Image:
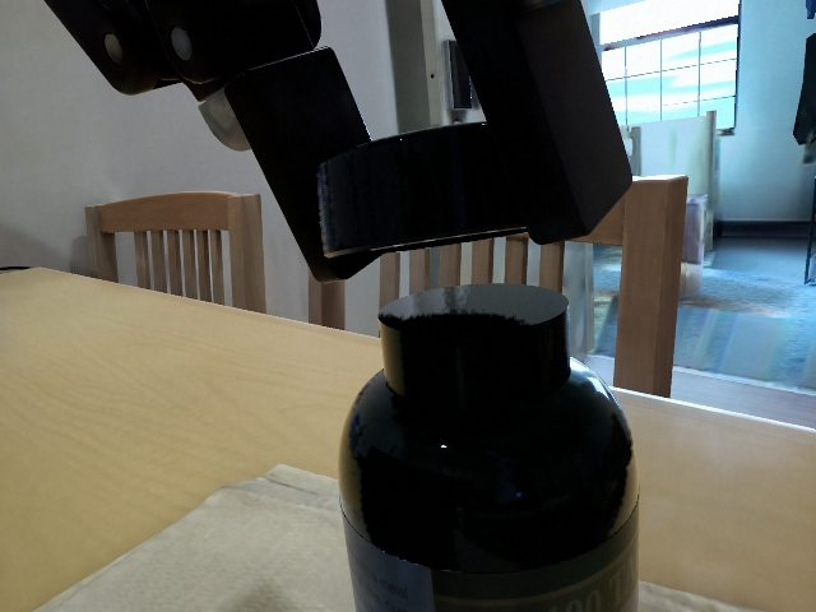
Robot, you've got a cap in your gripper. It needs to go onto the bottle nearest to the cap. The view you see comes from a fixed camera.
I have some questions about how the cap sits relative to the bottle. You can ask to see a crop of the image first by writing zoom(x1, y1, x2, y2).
zoom(240, 100, 620, 480)
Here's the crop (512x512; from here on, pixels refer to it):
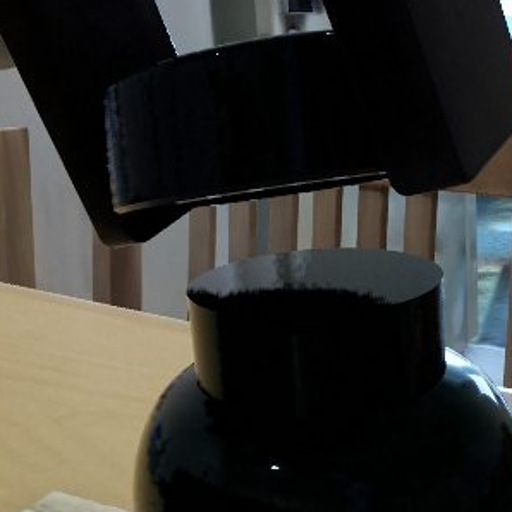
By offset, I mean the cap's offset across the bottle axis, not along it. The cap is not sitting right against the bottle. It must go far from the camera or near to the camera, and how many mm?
Near to the camera, by 1.7 mm.
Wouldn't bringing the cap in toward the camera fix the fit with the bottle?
Yes
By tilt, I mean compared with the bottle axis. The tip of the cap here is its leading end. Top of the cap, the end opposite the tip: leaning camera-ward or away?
Away
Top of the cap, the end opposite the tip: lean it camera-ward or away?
Camera-ward
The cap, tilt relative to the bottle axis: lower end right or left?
Right
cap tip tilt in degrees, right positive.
3
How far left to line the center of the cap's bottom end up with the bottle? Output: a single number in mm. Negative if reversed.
-2.8
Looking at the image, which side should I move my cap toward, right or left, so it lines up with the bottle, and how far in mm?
Right, 2.8 mm
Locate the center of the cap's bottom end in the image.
[281, 192]
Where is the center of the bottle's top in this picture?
[311, 277]
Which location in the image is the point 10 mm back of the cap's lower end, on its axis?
[269, 108]
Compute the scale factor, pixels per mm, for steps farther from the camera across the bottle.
2.2
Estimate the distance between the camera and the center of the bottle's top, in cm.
9.5 cm
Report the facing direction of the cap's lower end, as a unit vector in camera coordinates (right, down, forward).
[0.14, 0.99, 0.07]
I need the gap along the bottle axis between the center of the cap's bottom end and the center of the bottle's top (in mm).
10.3
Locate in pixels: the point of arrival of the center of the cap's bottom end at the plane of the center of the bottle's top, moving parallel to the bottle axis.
[288, 275]
